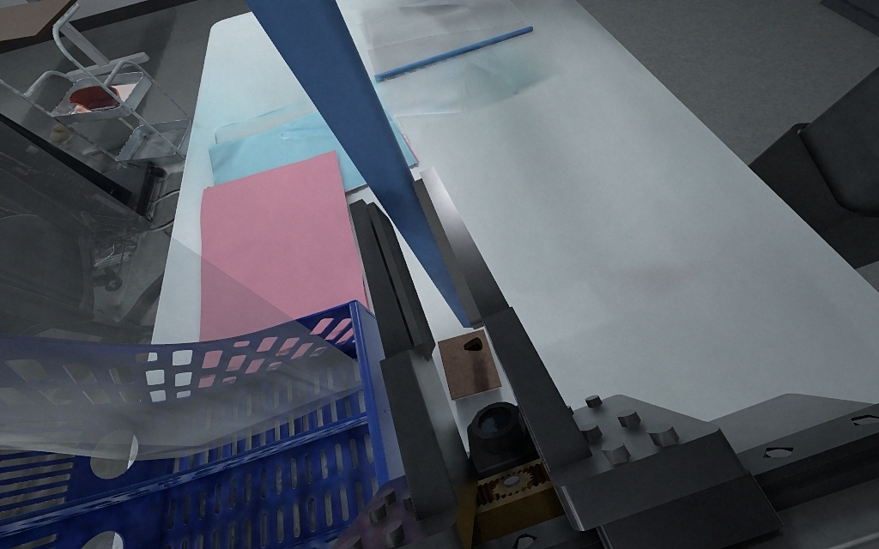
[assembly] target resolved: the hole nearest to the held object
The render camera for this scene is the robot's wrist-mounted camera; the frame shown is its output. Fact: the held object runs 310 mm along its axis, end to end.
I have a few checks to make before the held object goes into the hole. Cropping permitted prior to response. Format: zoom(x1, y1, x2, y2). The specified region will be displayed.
zoom(430, 280, 530, 380)
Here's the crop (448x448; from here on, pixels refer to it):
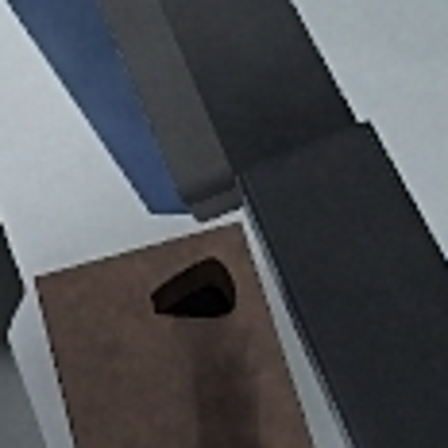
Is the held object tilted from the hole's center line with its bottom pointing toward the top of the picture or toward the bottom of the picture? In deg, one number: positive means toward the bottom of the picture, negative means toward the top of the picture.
-1
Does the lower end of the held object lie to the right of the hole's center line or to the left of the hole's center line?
left
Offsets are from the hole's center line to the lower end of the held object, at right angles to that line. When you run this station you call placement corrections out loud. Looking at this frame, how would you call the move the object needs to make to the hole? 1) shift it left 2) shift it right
2
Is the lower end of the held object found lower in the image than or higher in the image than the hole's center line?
higher
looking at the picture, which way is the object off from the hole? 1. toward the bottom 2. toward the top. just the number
2
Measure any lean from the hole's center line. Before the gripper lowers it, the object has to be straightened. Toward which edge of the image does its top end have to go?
Right
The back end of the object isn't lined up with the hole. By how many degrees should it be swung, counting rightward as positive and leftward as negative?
+6°
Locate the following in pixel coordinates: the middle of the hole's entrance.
[193, 292]
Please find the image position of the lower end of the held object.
[179, 198]
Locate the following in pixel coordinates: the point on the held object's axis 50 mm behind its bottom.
[140, 127]
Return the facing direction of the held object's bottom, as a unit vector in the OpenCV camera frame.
[0.22, 0.39, 0.89]
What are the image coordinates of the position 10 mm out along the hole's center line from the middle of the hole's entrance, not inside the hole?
[192, 283]
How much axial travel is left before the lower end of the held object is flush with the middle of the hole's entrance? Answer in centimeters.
Hard to tell when looking along the axis: about 1.50 to 4.40 cm. A look from the side would settle it.
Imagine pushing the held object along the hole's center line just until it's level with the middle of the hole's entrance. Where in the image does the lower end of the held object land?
[182, 233]
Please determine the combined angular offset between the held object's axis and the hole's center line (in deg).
6°
